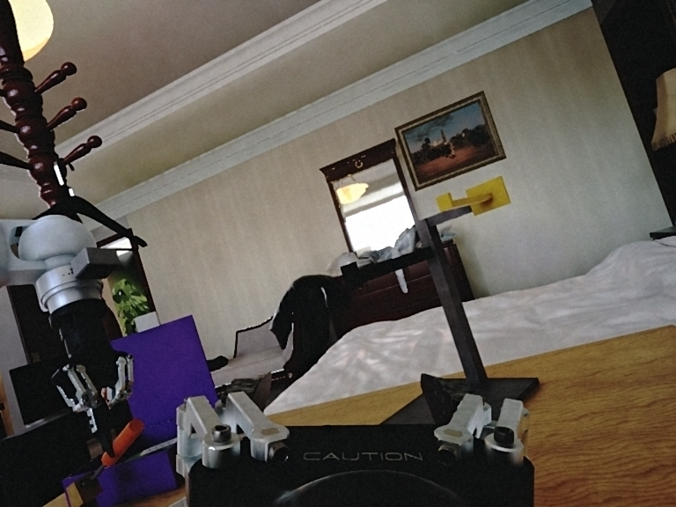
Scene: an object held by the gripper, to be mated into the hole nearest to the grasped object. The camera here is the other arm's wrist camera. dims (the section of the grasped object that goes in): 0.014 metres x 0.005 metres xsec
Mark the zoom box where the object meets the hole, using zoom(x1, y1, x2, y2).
zoom(30, 407, 130, 507)
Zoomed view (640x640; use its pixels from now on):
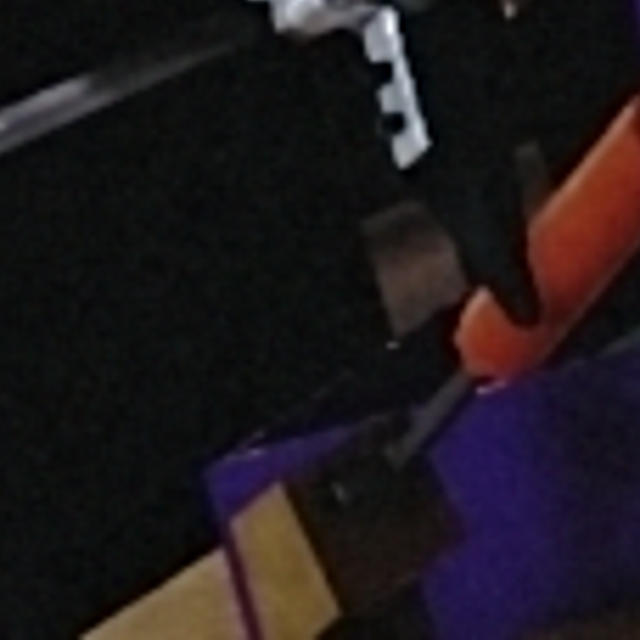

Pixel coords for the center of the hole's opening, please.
(356, 475)

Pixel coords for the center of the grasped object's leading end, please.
(370, 480)

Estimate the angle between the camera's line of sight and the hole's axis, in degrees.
26

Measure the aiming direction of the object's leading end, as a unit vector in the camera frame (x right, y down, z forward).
[-0.63, 0.70, 0.34]

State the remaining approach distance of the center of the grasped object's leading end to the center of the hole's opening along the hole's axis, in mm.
5.4 mm

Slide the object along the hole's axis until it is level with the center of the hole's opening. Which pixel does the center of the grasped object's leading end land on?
(358, 489)

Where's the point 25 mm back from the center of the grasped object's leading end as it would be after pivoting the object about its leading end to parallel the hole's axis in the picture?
(427, 433)

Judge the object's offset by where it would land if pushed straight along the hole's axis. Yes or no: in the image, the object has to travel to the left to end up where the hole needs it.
Yes

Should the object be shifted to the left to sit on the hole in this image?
Yes

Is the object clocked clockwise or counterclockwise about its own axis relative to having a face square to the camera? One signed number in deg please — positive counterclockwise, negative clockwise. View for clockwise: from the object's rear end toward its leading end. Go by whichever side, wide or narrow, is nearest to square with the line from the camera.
-27

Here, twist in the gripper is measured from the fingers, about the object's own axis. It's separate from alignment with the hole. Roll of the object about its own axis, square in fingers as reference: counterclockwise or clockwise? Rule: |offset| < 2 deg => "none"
Counterclockwise

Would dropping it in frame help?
No

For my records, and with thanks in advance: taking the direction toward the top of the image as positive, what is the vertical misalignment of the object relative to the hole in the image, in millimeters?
-2.3 mm

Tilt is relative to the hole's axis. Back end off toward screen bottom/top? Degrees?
Toward screen top, 7°
